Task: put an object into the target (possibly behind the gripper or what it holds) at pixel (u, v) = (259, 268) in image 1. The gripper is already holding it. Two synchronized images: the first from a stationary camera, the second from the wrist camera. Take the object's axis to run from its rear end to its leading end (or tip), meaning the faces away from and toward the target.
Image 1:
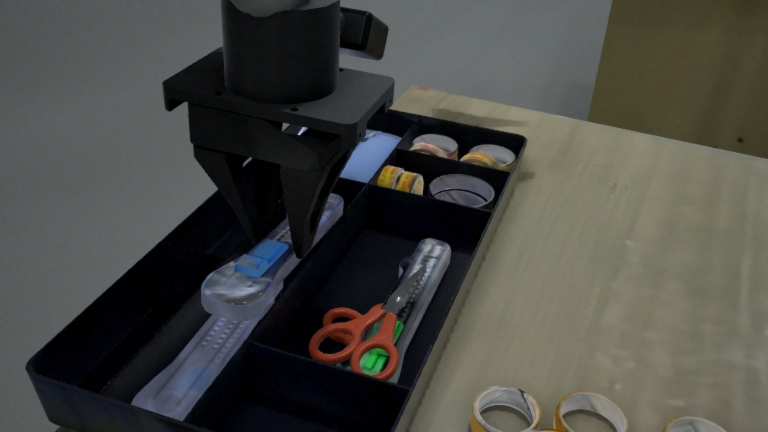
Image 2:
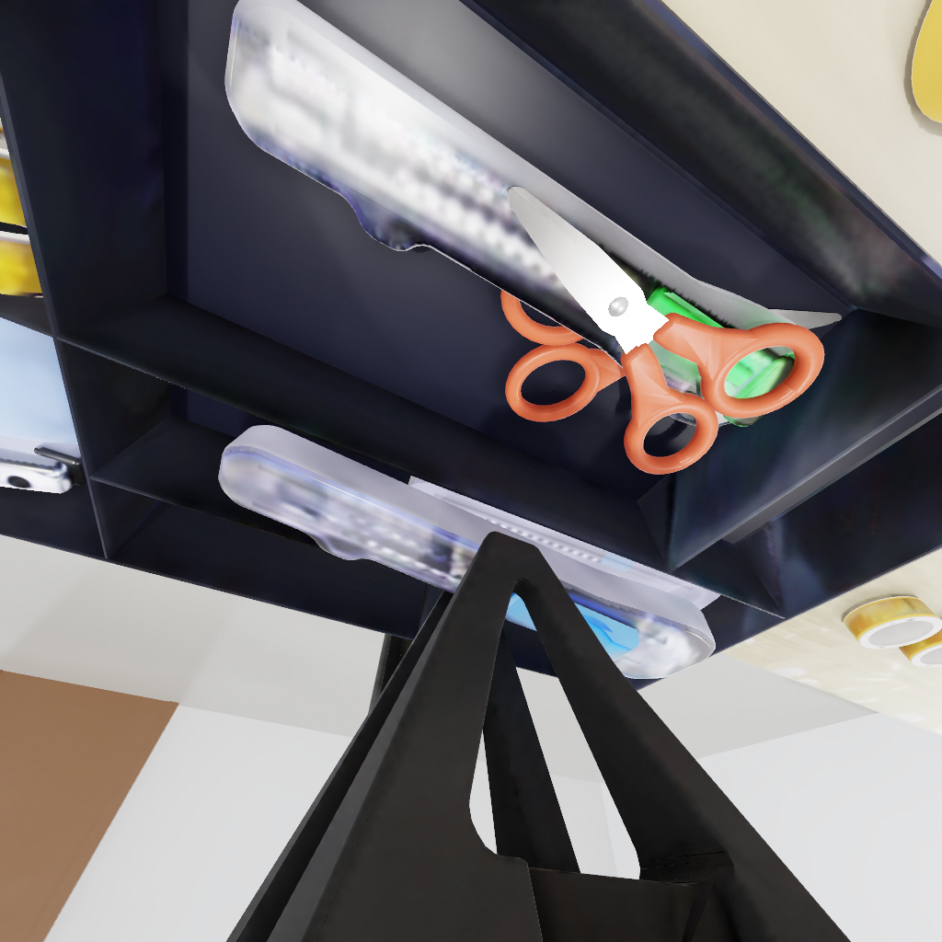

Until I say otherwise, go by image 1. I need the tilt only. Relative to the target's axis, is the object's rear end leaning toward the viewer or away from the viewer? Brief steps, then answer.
If it were straight, the object would be seen about 55° from end-on
It's seen about 60° from end-on
Its rear end leans 60 - 55 = 5° away from the viewer, so its leading end points toward the viewer
Answer: away

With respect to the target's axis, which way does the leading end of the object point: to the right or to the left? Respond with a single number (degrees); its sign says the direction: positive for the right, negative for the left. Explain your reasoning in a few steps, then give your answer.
Leading end at [278, 252]
10 mm back along its center line: [279, 237]
If it were straight, that would be at [278, 238]
The difference has a component of 1.1 px to the right
At about 1.77 px/mm, that's 1.1 / 1.77 = 0.6 mm
Its rear end leans asin(0.6 / 10) = 3° that way, so its leading end points to the left
Answer: -3

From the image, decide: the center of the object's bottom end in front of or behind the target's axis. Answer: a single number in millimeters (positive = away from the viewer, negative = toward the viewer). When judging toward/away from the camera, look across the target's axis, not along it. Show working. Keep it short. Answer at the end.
Image 1: leading end at [278, 252], target at [259, 268]
Image 2: leading end at [482, 559], target at [490, 558]
Let g be the gap along the axis, d the offset away from image 1's camera, and s the offset to the right in image 1
s ≈ 11.2 mm
In image 1 it looks 8.7 mm out along the axis: 0.8 g + 0.59 d - 0.01 s = 8.7
In image 2 it looks -2.3 mm across the axis (right is positive): -1.0 d + 0.02 s = -2.3
Solving: g = 9.2 mm, d = 2.5 mm
Answer: 2.5
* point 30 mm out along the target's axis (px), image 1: [257, 225]
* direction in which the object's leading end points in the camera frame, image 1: [-0.10, 0.89, 0.45]
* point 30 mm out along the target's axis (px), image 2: [492, 648]
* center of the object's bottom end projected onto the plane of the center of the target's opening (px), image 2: [482, 536]
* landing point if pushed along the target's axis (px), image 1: [278, 265]

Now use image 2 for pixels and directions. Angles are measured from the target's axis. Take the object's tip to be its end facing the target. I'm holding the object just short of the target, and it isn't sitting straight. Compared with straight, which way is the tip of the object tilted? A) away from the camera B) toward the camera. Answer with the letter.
A

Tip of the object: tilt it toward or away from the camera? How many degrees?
Toward, 4°
